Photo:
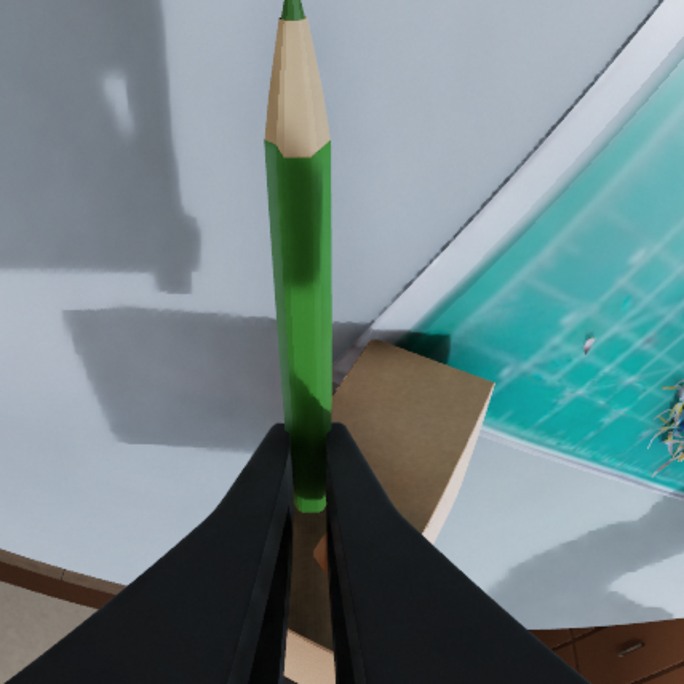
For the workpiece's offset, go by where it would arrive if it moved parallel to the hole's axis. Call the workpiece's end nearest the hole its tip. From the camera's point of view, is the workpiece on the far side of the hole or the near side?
The far side
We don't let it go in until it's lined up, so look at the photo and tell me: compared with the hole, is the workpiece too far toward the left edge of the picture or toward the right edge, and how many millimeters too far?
Toward the left edge, 6.0 mm
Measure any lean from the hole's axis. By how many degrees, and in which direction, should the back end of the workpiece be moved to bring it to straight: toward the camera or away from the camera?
4°, toward the camera
